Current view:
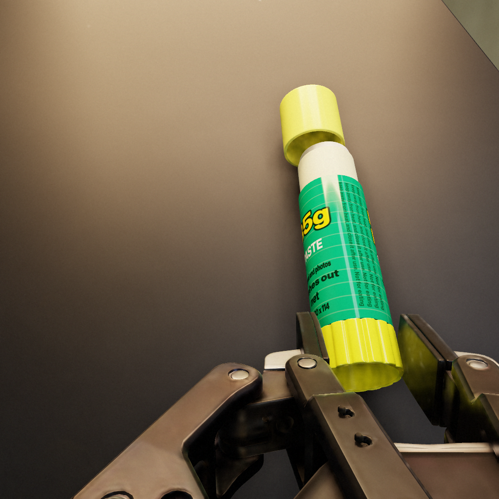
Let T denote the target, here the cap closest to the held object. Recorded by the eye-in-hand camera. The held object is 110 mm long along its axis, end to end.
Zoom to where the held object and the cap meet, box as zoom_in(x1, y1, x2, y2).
zoom_in(160, 130, 440, 410)
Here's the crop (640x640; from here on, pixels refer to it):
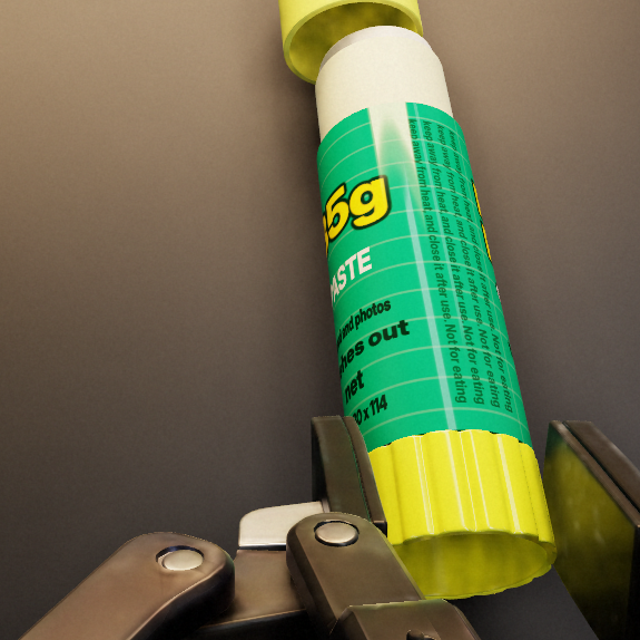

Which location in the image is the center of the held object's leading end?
(376, 68)

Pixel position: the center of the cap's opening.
(353, 46)

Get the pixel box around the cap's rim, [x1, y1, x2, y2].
[290, 3, 417, 84]

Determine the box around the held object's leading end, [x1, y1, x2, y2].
[318, 23, 434, 109]

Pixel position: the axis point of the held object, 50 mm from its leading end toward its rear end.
(406, 255)

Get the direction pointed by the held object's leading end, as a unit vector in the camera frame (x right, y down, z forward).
[-0.02, -0.81, 0.58]

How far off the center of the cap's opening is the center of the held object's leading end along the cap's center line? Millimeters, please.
6 mm

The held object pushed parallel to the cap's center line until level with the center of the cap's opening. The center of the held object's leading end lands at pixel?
(372, 47)

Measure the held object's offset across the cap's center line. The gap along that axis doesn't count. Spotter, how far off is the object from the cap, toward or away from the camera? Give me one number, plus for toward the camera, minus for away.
-2 mm

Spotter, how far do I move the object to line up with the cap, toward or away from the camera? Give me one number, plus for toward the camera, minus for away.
+2 mm

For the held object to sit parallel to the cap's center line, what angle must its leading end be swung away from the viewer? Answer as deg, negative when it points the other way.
-9
